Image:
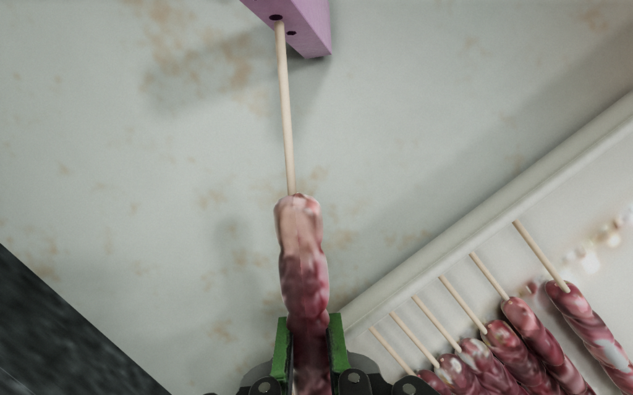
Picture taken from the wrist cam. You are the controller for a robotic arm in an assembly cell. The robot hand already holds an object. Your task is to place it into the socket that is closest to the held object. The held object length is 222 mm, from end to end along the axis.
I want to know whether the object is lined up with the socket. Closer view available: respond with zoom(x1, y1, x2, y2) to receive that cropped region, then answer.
zoom(240, 0, 340, 100)
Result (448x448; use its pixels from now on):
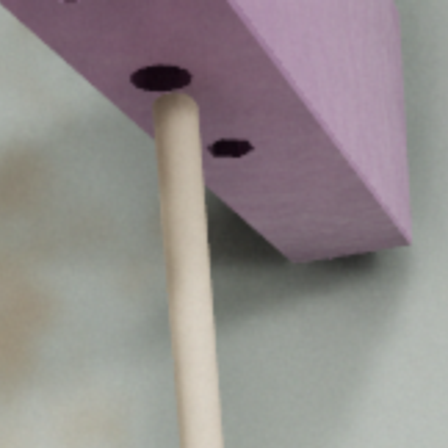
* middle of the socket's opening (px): (161, 78)
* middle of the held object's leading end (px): (174, 100)
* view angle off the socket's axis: 68 deg
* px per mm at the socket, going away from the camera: 5.0
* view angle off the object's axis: 68 deg
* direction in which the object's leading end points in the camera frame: [-0.08, -0.98, -0.19]
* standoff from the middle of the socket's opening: 1 mm
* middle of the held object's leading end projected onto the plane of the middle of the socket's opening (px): (172, 85)
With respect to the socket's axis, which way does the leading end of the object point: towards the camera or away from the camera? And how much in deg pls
away, 1 deg
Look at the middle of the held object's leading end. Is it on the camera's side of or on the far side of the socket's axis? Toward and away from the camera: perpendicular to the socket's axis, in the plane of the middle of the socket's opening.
far side
